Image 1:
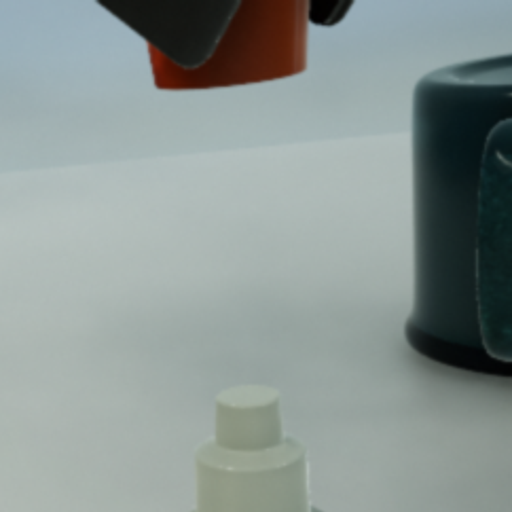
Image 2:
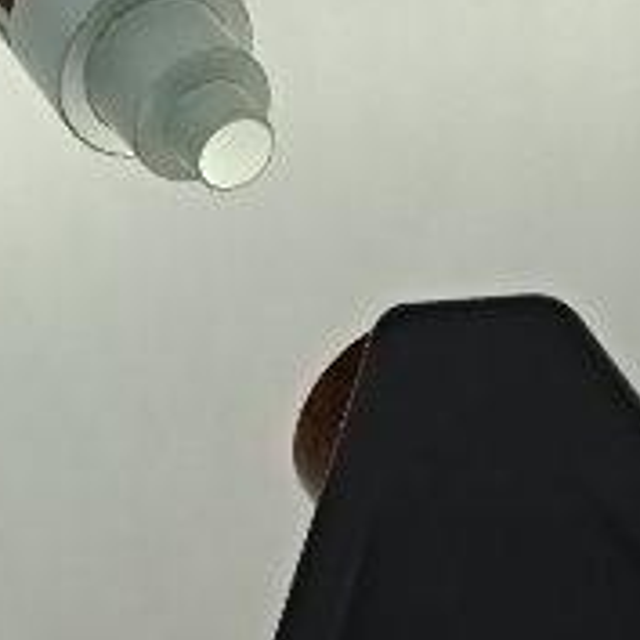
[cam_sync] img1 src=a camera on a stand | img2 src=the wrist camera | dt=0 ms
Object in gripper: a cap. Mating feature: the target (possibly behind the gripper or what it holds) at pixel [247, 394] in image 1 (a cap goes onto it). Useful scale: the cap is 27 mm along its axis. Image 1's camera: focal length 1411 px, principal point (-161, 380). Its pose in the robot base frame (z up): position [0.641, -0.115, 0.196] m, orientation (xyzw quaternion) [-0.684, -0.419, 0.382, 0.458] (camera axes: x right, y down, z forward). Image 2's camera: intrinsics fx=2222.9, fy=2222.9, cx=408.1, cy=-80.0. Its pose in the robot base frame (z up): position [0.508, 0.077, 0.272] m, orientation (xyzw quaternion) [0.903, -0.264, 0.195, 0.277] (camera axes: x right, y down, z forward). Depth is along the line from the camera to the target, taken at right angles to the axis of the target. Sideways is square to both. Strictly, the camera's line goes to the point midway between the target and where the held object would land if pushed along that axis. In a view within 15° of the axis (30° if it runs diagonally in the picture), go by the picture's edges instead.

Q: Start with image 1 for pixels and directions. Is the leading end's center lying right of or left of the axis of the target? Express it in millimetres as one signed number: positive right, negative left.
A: 0
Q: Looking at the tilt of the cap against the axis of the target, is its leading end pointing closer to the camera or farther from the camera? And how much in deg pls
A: 0.7 deg closer
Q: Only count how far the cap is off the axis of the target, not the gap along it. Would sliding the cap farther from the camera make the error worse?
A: Yes
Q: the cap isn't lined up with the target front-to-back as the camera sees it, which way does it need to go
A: forward, toward the camera
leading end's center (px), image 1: (230, 79)
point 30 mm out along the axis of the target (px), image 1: (230, 109)
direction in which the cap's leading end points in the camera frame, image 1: [0.14, 0.95, 0.27]
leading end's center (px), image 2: (396, 413)
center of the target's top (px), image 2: (236, 154)
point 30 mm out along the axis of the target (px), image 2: (442, 379)
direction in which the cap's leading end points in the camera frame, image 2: [-0.49, -0.40, 0.77]
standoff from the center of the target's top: 32 mm
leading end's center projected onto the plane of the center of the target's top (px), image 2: (177, 161)
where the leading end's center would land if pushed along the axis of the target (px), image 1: (247, 379)
